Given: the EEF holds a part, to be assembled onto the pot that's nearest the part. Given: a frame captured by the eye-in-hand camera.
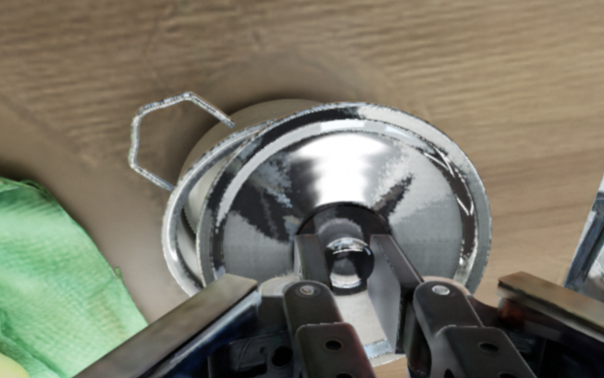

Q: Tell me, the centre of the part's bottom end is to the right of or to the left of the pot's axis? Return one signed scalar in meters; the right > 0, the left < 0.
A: 0.0148
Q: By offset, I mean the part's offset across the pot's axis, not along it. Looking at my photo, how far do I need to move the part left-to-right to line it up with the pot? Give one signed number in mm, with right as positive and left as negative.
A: -14.8 mm
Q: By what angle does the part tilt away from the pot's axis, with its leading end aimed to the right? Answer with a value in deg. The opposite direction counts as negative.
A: 2
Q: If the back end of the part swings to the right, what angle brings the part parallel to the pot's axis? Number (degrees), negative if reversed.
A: 2
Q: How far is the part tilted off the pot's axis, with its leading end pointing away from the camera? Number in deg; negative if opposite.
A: 17
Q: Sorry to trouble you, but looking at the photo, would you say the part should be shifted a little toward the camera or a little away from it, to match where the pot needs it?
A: away
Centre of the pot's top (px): [293, 236]
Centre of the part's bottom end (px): [341, 248]
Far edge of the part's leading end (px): [377, 361]
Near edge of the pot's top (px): [251, 126]
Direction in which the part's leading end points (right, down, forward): [0.01, -0.36, 0.93]
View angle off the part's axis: 27 degrees
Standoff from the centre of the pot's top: 0.0212 m
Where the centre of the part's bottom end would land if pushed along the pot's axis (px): [326, 211]
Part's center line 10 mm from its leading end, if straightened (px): [349, 268]
